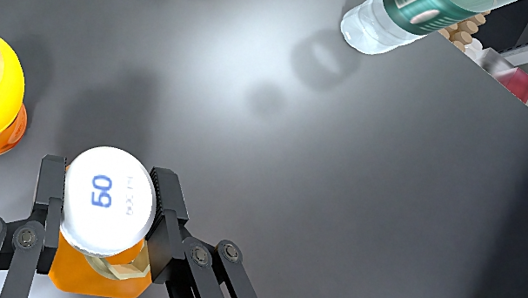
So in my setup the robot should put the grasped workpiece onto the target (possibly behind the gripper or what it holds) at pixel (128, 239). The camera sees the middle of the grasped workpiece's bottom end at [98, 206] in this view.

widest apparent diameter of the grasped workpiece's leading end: 96 px
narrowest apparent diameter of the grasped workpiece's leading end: 84 px
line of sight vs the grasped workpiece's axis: 17°
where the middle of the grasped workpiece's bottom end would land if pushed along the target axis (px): [94, 205]
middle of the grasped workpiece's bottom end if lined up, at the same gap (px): [135, 243]
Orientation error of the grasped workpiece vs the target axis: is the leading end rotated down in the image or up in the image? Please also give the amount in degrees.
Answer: down, 14°
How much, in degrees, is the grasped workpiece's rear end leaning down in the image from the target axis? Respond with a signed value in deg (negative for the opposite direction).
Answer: -14
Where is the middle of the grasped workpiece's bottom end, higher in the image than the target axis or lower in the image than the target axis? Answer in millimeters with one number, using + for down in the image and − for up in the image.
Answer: -12.0
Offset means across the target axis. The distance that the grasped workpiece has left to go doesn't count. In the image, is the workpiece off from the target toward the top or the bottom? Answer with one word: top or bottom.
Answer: top
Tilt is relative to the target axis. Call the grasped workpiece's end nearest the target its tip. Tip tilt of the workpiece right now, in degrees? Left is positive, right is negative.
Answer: +3°
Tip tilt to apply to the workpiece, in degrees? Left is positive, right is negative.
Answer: -3°
